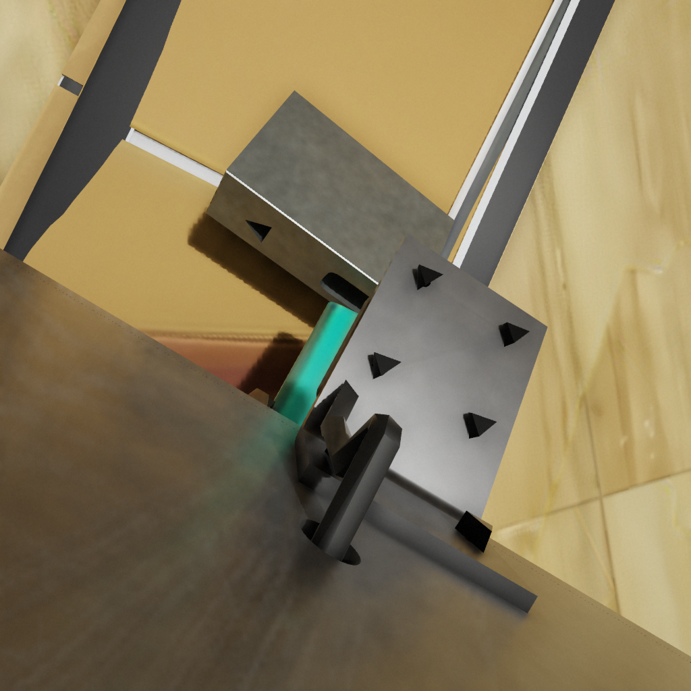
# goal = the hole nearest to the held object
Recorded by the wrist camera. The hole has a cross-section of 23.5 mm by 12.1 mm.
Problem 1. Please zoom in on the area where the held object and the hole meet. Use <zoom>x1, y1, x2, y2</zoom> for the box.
<zoom>250, 230, 510, 490</zoom>
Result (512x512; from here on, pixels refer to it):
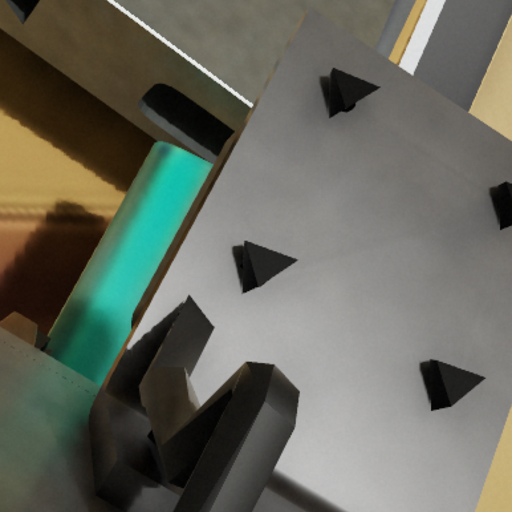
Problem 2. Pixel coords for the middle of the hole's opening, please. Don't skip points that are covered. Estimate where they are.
(196, 128)
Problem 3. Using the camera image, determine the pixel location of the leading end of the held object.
(207, 174)
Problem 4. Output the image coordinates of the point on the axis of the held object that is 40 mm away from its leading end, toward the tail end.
(118, 351)
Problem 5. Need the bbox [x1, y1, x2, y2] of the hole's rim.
[138, 84, 255, 171]
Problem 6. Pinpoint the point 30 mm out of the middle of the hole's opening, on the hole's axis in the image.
(134, 249)
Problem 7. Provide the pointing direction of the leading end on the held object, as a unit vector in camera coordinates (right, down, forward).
[0.37, -0.74, 0.56]
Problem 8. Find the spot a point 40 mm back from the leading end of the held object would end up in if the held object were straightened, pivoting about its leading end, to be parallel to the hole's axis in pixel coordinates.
(120, 353)
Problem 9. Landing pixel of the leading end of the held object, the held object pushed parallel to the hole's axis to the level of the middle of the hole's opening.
(225, 137)
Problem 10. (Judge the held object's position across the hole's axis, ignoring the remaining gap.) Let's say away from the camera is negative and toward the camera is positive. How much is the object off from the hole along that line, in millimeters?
+2 mm
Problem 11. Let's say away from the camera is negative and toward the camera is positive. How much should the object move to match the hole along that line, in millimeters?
-2 mm
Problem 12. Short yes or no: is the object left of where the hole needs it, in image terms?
No
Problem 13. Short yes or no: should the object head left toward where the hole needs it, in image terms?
Yes
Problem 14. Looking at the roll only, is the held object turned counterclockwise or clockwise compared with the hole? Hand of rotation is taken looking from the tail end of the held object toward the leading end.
counterclockwise
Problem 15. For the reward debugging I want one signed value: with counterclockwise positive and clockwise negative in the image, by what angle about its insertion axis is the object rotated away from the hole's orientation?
14°
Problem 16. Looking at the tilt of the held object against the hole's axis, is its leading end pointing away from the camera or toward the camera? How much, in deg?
away, 1°
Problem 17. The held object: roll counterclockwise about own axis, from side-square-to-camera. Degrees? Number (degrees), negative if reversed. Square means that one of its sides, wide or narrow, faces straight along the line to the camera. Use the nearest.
-1
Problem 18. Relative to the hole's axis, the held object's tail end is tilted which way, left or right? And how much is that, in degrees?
left, 1°
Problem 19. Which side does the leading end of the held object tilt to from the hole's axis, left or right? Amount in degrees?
right, 1°
